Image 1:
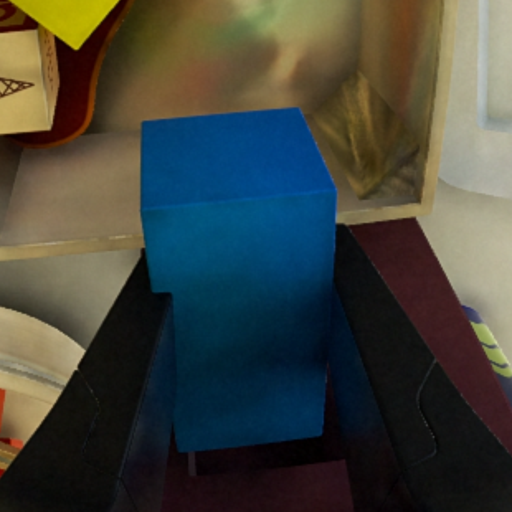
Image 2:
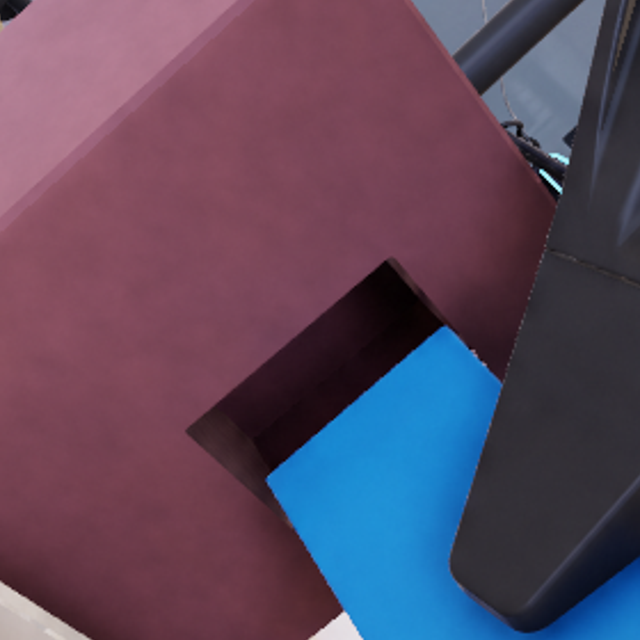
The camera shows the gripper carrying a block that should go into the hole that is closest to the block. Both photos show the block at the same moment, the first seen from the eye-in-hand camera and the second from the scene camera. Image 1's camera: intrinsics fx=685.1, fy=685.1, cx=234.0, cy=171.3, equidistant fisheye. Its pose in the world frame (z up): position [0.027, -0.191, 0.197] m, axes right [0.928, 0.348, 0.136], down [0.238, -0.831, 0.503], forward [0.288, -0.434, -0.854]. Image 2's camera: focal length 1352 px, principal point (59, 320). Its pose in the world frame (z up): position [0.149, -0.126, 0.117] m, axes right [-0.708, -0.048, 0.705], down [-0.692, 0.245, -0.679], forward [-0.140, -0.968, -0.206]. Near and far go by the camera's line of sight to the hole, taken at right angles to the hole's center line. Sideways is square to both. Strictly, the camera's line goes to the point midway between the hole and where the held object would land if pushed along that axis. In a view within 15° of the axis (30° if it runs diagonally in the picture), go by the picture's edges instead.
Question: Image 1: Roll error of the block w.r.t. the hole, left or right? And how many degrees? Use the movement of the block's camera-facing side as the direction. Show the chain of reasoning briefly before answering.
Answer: Across its leading end, its midline runs from (174, 399) to (308, 384)
Matched to the hole, that would run from (174, 398) to (309, 385)
So it's rolled about 1° right
=> Right, 1°
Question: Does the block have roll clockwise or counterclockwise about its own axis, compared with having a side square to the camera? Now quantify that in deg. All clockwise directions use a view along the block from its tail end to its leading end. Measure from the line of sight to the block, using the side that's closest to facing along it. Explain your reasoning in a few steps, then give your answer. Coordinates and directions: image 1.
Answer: Across its leading end, its midline runs from (174, 399) to (308, 384)
Square to the camera, that would run from (174, 395) to (309, 388)
So it's rolled about 5° counterclockwise
=> Counterclockwise, 5°
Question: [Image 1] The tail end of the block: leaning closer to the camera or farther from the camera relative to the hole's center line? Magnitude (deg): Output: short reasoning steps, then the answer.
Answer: If it were straight, the block would be seen about 41° from end-on
It's seen about 41° from end-on
Its tail end leans 41 - 41 = 0°
=> 0°
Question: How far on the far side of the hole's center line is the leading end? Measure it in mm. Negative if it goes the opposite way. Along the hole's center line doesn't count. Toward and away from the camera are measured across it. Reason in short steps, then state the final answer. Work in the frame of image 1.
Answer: Image 1: leading end at (242, 392), hole at (261, 407)
Image 2: leading end at (413, 461), hole at (356, 417)
Let g be the gap along the axis, d the offset away from image 1's camera, and s the offset to the right in image 1
s ≈ -4.1 mm
In image 1 it looks 3.3 mm out along the axis: 0.63 g + 0.77 d + 0.02 s = 3.3
In image 2 it looks 2.4 mm across the axis (right is positive): -1.0 d - 0.02 s = 2.4
Solving: g = 8.2 mm, d = -2.3 mm
=> -2.3
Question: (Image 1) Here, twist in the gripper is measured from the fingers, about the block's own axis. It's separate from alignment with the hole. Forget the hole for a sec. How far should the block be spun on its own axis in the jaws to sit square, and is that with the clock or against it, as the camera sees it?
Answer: 6 degrees with the clock
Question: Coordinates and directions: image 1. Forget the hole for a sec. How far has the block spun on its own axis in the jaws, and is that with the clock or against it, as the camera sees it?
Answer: 6 degrees against the clock
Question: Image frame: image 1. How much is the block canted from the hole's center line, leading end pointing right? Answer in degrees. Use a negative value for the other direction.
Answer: 0
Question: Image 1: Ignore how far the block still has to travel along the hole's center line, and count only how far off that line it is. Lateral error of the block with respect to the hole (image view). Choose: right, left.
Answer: Left
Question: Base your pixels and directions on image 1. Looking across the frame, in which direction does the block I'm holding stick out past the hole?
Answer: To the left.
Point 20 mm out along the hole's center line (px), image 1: (259, 346)
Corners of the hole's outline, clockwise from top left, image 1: (183, 360), (322, 347), (351, 458), (189, 476)
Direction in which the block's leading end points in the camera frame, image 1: [0.04, 0.86, 0.51]
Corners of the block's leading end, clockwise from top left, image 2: (262, 477), (443, 322), (556, 445), (386, 584)
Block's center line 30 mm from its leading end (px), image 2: (537, 621)
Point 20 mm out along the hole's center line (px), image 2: (426, 510)
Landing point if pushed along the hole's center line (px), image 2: (385, 424)
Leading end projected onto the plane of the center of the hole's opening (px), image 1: (243, 416)
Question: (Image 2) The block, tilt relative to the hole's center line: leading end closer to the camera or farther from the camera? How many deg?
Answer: 0°
